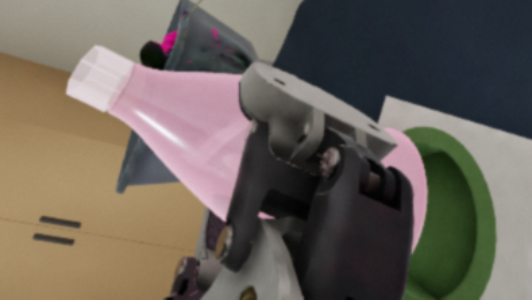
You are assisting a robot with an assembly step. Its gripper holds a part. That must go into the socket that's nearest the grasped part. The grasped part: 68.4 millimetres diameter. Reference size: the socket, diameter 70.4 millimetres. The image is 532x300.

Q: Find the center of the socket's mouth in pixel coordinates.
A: (416, 213)
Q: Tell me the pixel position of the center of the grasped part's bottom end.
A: (383, 203)
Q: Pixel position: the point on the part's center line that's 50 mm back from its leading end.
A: (292, 162)
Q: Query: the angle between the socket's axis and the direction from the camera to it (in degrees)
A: 46.2°
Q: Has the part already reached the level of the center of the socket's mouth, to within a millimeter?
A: No
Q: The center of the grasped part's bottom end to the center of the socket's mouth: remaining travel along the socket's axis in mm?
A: 25.3 mm
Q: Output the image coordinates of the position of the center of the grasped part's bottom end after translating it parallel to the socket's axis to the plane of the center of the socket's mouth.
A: (423, 214)
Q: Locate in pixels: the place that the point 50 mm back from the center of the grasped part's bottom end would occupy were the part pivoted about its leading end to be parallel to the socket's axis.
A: (293, 178)
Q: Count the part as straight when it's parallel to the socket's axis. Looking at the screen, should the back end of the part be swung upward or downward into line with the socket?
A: downward
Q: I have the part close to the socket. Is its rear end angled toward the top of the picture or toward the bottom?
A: Top
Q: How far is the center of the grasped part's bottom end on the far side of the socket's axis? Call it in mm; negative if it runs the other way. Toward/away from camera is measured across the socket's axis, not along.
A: -5.1
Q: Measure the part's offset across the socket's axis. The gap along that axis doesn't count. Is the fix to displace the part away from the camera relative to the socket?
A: Yes
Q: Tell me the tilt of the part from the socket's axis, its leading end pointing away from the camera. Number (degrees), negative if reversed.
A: -7.4
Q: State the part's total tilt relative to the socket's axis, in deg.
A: 10.2°
